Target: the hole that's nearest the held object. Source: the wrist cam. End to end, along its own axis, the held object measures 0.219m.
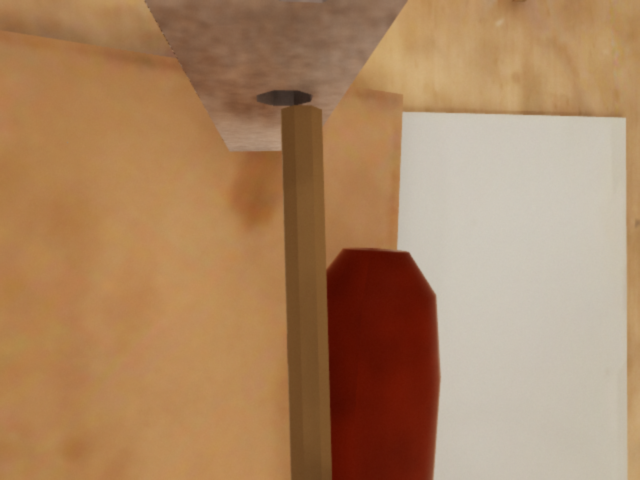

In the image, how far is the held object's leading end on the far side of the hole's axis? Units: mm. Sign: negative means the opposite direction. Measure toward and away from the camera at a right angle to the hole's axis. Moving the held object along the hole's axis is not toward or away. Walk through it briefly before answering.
Leading end at (300, 111), hole at (284, 98)
Gap along the axis ≈ 3.9 mm
Pushed straight in, it lands at (300, 92)
Its miss has a component of 5.3 px toward the camera
Scale that way ≈ 1.3 px/mm
Offset = 5.3 / 1.3 = 4.1 mm
Answer: -4.1
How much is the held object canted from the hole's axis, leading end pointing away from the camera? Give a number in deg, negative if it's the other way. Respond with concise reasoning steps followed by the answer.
If it were straight, the held object would be seen about 77° from end-on
It's seen about 73° from end-on
Its back end leans 77 - 73 = 4° toward the camera, so its leading end points away from the camera
Answer: 4
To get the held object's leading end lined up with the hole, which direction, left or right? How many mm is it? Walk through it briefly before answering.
Leading end at (300, 111), hole at (284, 98)
Gap along the axis ≈ 3.9 mm
Pushed straight in, it lands at (300, 92)
Its miss has a component of 15.9 px right
Scale that way ≈ 4.63 px/mm
Offset = 15.9 / 4.63 = 3.4 mm
Answer: 3.4 mm left
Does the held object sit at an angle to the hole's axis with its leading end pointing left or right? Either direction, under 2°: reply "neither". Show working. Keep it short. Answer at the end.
Leading end at (300, 111)
50 mm back along its center line: (307, 346)
If it were straight, that would be at (309, 342)
The difference has a component of 2.3 px left
At about 4.61 px/mm, that's 2.3 / 4.61 = 0.5 mm
Its back end leans asin(0.5 / 50) = 1° that way, so its leading end points right
Answer: neither
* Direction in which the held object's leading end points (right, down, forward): [-0.03, -1.00, 0.00]
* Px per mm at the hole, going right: 4.5
